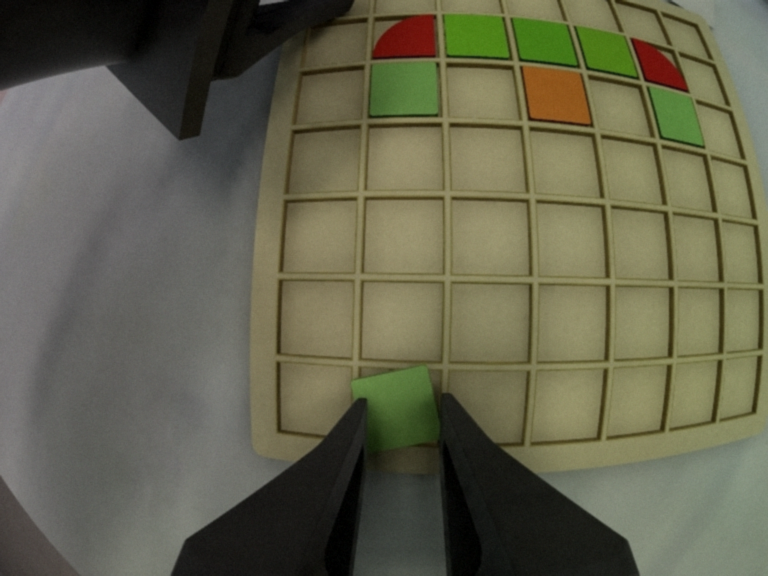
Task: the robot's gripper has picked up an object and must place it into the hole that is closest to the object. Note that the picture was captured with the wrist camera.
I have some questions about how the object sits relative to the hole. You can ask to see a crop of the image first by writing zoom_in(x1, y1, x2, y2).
zoom_in(320, 320, 470, 470)
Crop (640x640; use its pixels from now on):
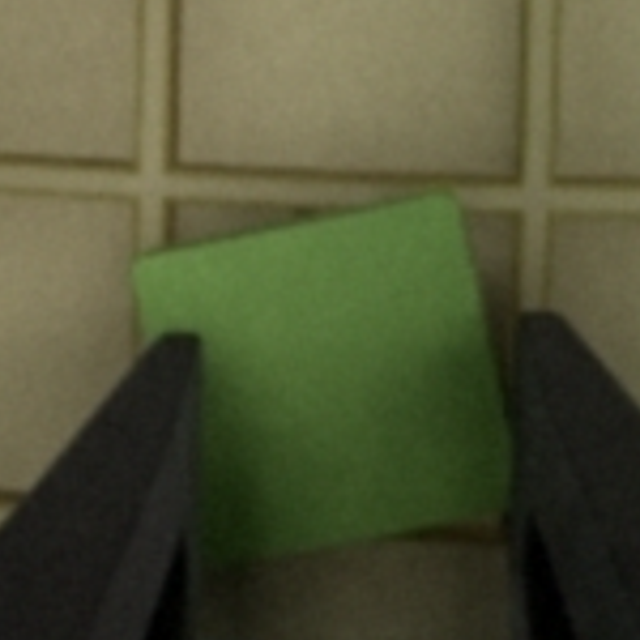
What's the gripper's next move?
Turn the object 15° clockwise, as seen from its tail end. Then slide it straight in.
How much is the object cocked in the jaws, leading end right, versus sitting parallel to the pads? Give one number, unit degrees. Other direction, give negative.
4
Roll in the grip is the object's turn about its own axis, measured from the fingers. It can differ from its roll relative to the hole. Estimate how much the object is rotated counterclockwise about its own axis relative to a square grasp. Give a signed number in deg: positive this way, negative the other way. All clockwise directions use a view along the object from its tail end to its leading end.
14
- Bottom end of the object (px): (330, 374)
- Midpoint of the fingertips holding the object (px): (356, 386)
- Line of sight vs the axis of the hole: 15°
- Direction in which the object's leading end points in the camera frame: [0.11, 0.09, 0.99]
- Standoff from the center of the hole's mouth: 0.9 mm
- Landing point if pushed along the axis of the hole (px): (331, 371)
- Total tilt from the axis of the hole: 1°
